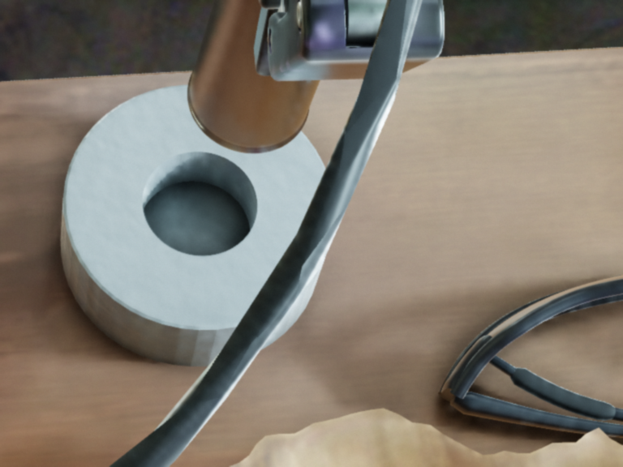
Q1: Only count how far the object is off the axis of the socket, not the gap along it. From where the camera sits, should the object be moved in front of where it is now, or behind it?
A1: in front
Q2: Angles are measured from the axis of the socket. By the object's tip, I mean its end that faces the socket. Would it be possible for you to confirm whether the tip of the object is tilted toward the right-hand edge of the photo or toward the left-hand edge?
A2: It is tilted toward the left-hand edge.
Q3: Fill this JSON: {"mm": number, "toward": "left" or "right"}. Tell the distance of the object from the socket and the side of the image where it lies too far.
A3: {"mm": 7, "toward": "right"}
